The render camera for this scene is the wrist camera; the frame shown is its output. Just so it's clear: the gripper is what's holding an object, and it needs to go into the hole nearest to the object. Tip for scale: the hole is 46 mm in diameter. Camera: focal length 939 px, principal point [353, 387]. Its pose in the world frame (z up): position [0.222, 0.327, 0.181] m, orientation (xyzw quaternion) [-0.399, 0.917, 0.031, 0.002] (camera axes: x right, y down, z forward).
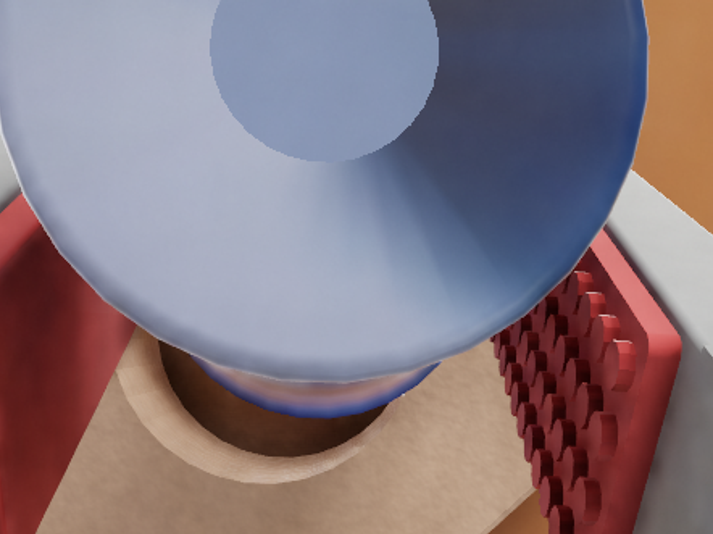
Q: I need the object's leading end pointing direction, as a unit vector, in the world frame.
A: [0.00, 0.10, -1.00]
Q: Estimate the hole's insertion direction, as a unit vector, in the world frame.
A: [0.00, 0.00, -1.00]
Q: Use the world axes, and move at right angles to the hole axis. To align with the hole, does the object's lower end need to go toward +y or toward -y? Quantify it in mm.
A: 13.2 mm +y
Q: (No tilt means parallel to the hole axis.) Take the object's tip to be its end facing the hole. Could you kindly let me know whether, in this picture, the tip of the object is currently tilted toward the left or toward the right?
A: The tip is tilted toward the left.
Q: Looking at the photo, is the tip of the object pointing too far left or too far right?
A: It's pointing too far left.
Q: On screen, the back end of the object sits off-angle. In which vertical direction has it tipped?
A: Up
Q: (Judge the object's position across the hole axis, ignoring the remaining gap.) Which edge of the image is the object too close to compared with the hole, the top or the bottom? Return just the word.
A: top
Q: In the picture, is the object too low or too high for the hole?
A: It's too high in the picture.
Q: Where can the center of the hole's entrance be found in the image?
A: [263, 329]
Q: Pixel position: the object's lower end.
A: [318, 256]
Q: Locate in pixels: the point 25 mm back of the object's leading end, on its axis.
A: [319, 219]
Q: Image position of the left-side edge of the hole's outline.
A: [109, 329]
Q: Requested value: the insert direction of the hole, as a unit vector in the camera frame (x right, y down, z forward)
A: [0.03, -0.06, 1.00]
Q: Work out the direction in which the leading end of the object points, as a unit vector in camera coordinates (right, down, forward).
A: [-0.04, 0.01, 1.00]
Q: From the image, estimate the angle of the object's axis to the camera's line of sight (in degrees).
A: 8.6
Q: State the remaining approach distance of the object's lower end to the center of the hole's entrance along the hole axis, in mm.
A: Unclear when looking along the axis: roughly 12 to 28 mm. A look from the side would settle it.
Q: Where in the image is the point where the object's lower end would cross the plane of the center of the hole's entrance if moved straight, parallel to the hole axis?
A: [326, 266]
